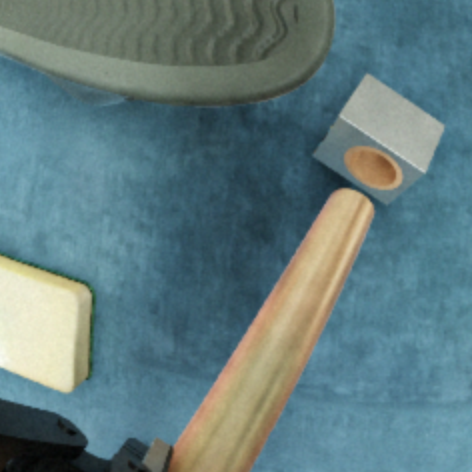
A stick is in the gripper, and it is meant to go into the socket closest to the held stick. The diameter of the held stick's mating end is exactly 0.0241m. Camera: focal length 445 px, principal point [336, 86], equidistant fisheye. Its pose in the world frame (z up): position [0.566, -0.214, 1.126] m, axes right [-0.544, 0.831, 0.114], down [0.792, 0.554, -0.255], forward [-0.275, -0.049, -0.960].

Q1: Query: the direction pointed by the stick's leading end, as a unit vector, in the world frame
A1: [-0.78, 0.00, -0.62]

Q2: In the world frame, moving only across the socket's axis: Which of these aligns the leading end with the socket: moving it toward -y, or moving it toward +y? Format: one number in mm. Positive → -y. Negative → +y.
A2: -0.9

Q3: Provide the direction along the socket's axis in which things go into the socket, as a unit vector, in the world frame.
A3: [-0.89, 0.00, -0.45]

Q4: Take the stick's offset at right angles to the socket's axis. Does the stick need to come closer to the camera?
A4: No.

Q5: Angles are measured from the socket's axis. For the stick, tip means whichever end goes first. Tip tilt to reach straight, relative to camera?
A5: 12° toward the camera.

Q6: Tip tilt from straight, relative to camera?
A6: 12° away from the camera.

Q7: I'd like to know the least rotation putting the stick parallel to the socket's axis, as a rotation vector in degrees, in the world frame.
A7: [0, 12, 0]

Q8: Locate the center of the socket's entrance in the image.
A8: [372, 168]

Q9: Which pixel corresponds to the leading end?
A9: [351, 206]

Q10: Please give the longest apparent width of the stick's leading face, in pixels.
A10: 48

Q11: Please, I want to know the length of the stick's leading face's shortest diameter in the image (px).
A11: 32

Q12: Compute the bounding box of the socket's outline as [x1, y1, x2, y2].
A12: [349, 150, 396, 185]

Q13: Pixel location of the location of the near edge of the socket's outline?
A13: [380, 155]

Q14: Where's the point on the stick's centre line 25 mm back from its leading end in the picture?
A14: [333, 242]

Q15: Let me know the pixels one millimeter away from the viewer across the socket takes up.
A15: 1.1

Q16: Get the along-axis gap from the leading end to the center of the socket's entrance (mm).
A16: 29.1

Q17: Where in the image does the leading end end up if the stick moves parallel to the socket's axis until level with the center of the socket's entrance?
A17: [375, 164]

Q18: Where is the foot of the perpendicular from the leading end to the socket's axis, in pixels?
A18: [349, 210]

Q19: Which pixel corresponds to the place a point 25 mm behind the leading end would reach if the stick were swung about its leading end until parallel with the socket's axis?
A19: [328, 247]
